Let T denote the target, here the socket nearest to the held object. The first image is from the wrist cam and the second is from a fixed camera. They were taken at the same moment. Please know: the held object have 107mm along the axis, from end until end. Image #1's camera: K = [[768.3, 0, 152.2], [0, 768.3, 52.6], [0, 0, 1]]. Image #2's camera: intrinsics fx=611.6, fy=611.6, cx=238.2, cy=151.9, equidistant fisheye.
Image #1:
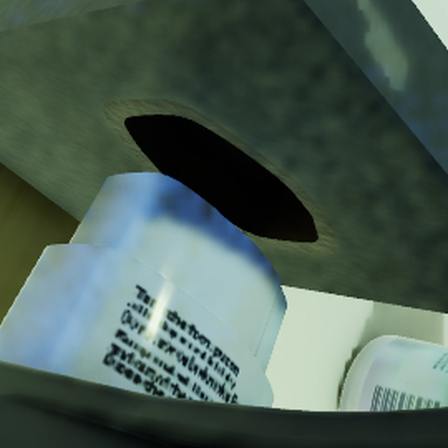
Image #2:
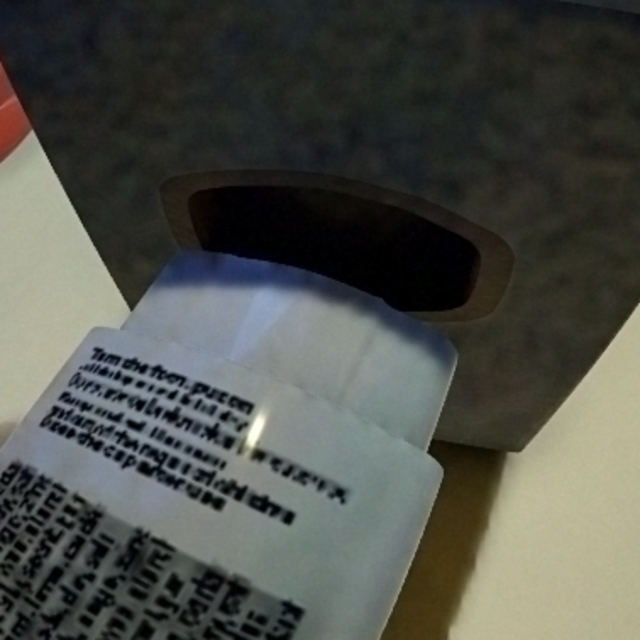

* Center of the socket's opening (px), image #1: (223, 182)
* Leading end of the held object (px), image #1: (198, 246)
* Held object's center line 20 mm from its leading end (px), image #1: (150, 355)
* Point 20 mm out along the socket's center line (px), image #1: (179, 286)
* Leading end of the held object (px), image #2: (306, 329)
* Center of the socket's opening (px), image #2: (329, 254)
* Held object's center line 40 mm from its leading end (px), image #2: (150, 607)
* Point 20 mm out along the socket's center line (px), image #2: (288, 381)
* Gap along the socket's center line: 12.4 mm
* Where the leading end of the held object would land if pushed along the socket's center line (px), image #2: (330, 253)
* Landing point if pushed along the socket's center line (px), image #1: (225, 183)

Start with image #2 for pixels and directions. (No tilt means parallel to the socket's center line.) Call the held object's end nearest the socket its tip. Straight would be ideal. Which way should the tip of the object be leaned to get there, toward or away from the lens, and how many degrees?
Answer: Toward the lens, 4.8°

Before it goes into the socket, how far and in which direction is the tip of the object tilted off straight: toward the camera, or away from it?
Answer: 4.8° away from the camera

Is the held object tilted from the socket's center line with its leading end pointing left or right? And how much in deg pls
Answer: Right, 7.5 degrees
